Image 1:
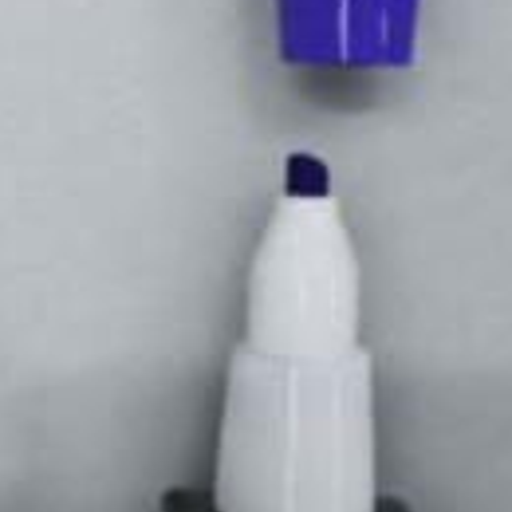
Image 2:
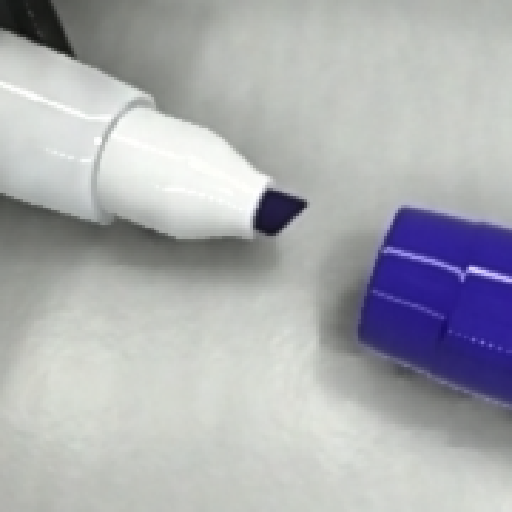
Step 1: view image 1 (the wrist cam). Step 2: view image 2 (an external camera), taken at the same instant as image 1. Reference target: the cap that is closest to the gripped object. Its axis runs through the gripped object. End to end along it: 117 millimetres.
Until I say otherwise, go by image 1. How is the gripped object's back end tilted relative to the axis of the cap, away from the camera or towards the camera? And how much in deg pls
1 degree towards

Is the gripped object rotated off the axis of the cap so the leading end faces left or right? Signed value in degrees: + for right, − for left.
0

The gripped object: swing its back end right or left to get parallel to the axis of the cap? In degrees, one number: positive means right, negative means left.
0

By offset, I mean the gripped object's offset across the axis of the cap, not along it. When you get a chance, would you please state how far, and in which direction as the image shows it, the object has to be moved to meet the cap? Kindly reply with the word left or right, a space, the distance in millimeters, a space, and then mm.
right 4.3 mm

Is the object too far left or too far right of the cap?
left
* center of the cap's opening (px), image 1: (345, 64)
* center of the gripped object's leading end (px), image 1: (304, 152)
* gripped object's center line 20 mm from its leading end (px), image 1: (298, 335)
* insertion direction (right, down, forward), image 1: [0.01, -0.99, -0.14]
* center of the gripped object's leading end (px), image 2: (305, 215)
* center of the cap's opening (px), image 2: (380, 274)
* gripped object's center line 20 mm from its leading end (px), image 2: (139, 155)
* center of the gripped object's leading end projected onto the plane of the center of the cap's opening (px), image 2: (393, 244)
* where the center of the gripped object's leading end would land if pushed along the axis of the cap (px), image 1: (306, 63)

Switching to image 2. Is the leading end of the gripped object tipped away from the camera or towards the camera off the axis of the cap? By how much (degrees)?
0 degrees
